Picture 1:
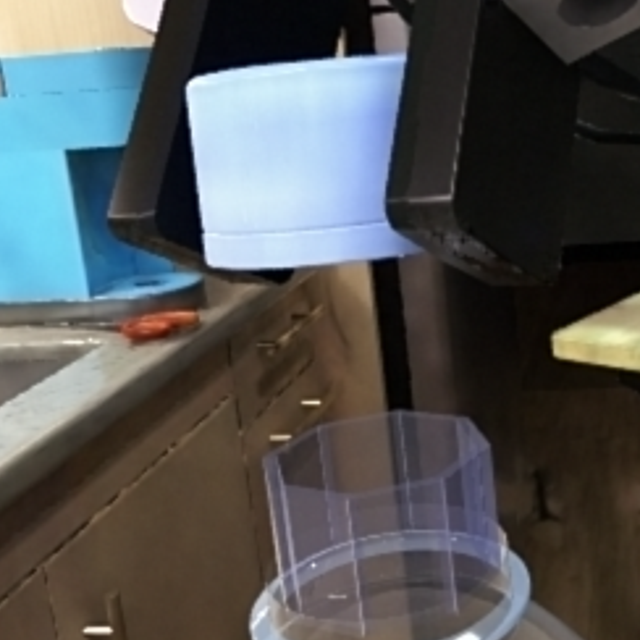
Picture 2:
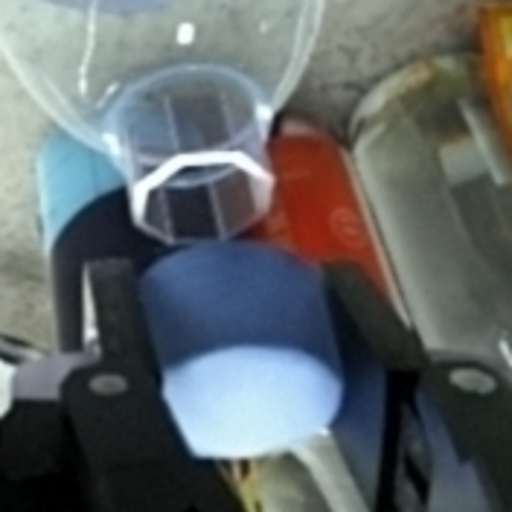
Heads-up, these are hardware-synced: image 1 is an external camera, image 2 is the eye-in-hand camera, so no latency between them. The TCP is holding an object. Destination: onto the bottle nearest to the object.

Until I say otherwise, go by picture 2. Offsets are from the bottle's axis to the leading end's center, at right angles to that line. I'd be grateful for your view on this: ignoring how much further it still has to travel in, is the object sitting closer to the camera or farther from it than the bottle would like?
closer
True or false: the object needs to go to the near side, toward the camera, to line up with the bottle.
False
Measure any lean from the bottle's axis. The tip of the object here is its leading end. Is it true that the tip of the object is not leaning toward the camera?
Yes
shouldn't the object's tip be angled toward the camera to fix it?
yes
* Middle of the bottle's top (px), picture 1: [375, 450]
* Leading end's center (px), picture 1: [356, 245]
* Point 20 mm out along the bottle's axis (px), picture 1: [354, 270]
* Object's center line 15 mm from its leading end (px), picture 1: [338, 102]
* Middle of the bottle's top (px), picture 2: [202, 201]
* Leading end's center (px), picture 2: [224, 304]
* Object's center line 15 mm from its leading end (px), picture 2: [237, 385]
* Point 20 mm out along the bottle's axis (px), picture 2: [224, 297]
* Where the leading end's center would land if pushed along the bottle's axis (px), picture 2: [200, 195]
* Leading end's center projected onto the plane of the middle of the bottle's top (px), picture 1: [379, 444]
